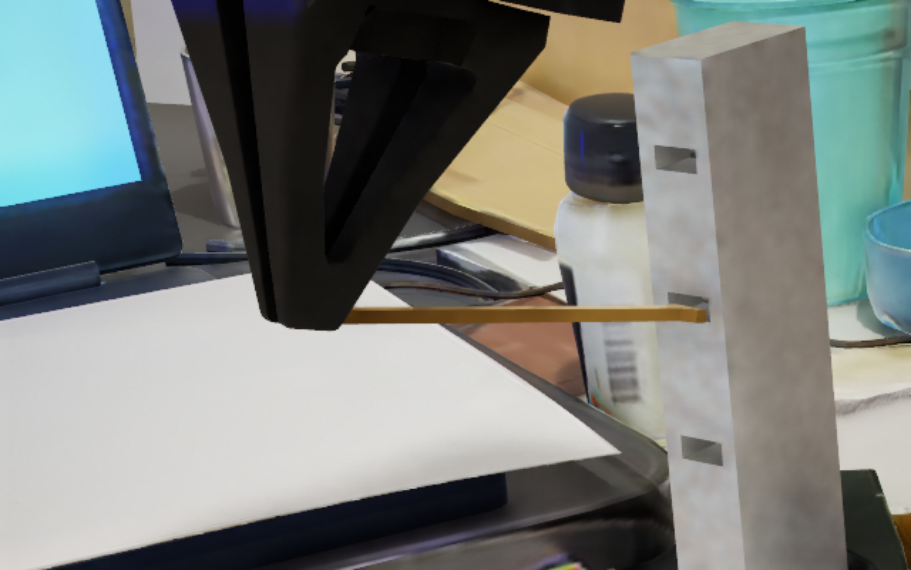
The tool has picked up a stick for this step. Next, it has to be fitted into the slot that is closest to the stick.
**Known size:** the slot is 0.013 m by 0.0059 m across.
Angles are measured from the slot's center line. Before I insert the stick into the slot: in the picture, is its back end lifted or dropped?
Lifted
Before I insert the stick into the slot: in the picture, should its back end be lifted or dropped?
Dropped
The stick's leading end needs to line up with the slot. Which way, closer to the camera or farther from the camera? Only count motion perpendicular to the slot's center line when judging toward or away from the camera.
Farther
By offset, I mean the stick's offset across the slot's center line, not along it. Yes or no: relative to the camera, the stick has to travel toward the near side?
No
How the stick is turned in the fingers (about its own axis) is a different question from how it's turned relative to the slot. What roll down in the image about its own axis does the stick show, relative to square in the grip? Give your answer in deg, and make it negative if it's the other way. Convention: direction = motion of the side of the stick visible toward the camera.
-4
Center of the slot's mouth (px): (688, 306)
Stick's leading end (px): (691, 313)
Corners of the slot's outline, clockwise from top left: (667, 291), (708, 298), (710, 322), (669, 315)
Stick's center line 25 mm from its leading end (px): (613, 314)
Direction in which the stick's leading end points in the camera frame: [0.76, 0.00, 0.65]
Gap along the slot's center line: 3.1 mm
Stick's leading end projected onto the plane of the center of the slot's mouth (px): (700, 310)
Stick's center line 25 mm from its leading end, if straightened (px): (618, 342)
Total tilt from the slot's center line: 15 degrees
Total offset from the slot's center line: 3.5 mm
